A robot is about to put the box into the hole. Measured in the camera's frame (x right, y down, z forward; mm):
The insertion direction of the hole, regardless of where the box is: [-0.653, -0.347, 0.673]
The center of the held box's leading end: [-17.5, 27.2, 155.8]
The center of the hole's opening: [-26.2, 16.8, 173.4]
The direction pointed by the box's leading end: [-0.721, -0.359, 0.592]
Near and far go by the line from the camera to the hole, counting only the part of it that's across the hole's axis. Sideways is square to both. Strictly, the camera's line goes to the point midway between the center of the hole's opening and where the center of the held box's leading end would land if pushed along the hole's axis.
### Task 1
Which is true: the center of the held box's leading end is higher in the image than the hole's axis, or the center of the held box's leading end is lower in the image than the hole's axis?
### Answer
lower

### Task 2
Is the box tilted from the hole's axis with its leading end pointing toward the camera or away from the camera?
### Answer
toward

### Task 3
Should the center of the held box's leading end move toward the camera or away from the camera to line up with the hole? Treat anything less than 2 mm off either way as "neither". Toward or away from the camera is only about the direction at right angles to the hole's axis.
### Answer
away
